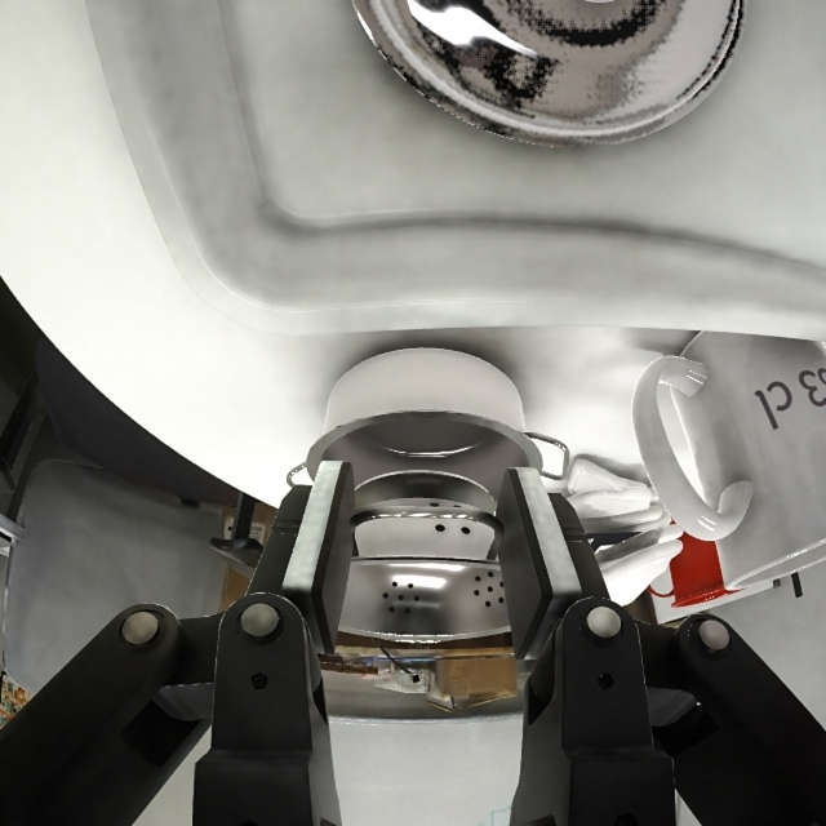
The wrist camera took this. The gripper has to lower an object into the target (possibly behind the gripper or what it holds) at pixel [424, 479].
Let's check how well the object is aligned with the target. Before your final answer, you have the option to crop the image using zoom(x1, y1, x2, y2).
zoom(150, 200, 610, 660)
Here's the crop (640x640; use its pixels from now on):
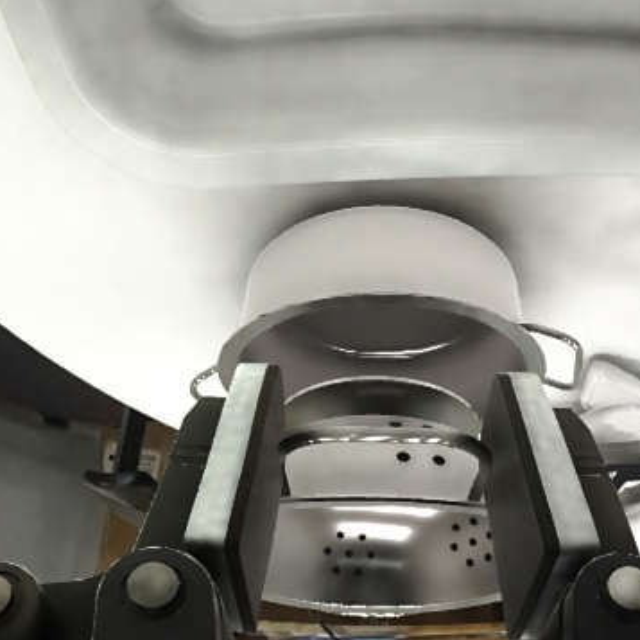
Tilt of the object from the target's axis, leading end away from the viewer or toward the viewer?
away
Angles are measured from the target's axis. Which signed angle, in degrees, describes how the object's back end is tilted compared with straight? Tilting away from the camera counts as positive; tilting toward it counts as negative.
-7°
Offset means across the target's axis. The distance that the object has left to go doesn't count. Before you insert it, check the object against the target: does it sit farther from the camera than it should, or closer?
Closer
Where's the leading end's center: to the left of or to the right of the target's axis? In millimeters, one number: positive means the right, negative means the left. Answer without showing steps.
-1
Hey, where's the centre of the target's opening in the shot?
(381, 388)
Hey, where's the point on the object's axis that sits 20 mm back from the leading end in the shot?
(375, 500)
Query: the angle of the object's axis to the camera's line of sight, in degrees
61°
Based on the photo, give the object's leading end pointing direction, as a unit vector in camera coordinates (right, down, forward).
[0.02, -0.74, 0.67]
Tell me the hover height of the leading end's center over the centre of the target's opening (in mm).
19 mm
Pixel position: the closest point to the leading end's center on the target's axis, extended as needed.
(380, 446)
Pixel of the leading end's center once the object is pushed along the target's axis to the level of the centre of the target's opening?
(377, 372)
